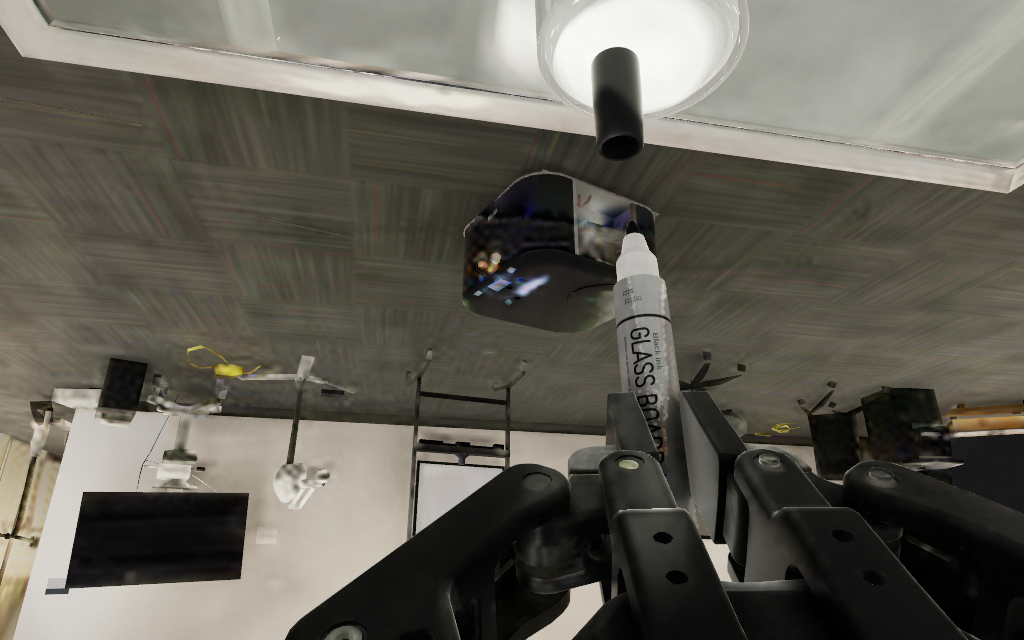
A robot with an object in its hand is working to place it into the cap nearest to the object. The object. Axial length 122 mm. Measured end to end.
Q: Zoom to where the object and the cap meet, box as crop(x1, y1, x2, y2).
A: crop(500, 70, 760, 330)
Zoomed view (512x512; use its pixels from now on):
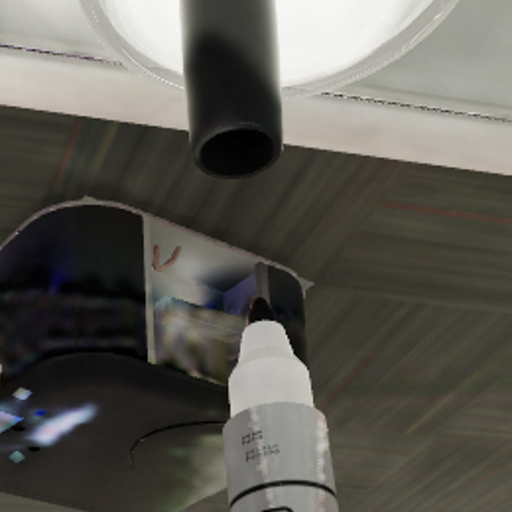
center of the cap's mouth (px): (237, 153)
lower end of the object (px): (259, 299)
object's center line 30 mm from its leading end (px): (277, 461)
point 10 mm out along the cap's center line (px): (240, 200)
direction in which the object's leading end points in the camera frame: [-0.01, -0.89, 0.46]
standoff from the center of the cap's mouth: 34.6 mm
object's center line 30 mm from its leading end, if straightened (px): (272, 469)
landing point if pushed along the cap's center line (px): (246, 124)
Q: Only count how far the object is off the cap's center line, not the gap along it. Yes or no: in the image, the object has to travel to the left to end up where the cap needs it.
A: Yes
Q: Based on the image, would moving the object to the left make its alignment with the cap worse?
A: No
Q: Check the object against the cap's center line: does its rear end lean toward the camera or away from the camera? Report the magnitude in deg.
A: toward, 5 degrees
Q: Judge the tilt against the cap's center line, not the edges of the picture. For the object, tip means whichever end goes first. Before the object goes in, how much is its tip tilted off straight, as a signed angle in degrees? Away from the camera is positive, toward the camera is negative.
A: +5°
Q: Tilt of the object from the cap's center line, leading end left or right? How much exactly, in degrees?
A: left, 2 degrees
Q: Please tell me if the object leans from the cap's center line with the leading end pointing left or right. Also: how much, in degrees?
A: left, 2 degrees
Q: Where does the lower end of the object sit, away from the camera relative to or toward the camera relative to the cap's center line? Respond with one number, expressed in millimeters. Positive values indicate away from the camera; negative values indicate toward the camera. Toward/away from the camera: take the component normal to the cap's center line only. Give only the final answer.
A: -7.5
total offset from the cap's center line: 7.7 mm
